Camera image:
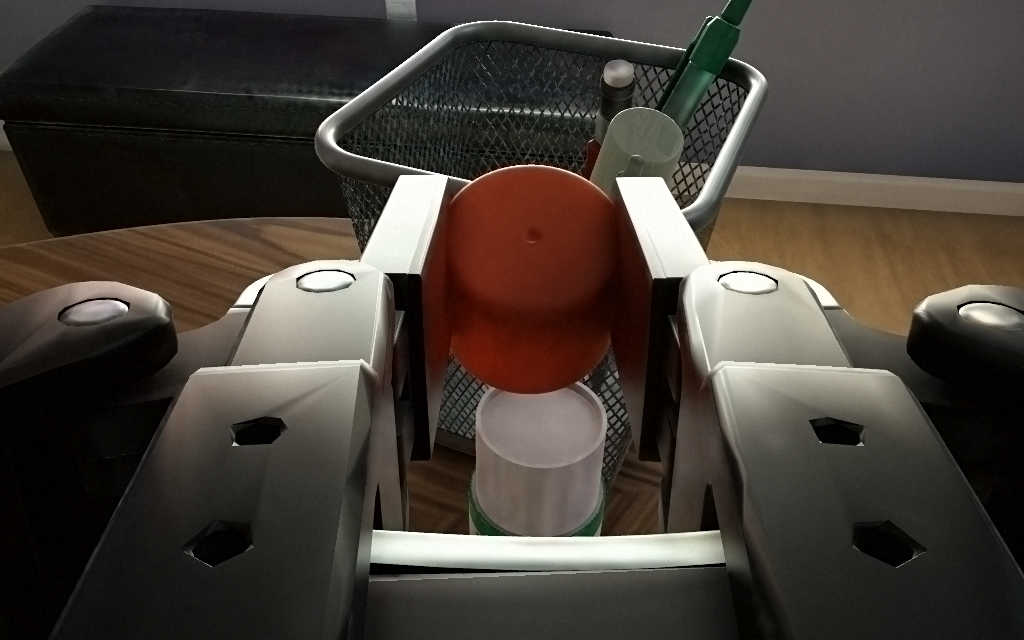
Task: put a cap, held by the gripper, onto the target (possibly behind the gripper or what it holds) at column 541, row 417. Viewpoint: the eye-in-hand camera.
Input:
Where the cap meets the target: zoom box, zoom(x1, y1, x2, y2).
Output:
zoom(230, 30, 770, 570)
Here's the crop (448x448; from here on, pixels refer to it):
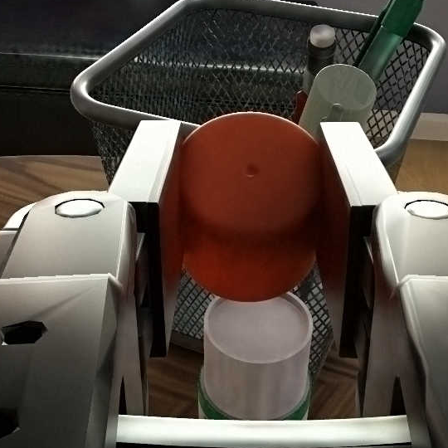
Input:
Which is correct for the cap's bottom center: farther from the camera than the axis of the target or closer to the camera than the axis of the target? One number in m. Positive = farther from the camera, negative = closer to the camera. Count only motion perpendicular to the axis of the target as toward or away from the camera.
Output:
-0.0038
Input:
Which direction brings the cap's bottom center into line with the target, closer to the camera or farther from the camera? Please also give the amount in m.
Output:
0.0038 m farther
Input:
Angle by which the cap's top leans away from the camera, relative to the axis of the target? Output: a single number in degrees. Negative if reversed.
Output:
-20
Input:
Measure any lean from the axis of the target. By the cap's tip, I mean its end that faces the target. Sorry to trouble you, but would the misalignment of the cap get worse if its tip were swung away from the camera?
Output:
Yes
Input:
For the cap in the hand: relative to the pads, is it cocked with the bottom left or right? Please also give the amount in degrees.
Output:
1° left
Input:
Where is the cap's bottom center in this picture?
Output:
(247, 238)
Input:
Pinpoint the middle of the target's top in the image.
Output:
(258, 321)
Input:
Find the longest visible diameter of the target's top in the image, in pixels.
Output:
110
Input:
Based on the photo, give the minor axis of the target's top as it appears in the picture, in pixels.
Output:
80
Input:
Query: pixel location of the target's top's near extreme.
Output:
(256, 363)
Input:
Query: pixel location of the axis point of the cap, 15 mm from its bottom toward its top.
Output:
(249, 193)
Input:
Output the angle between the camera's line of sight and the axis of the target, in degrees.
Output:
44
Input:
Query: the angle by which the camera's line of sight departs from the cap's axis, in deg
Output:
30
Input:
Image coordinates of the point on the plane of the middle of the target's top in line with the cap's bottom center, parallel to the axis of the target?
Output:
(243, 333)
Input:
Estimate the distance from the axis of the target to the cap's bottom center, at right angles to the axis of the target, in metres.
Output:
0.0048
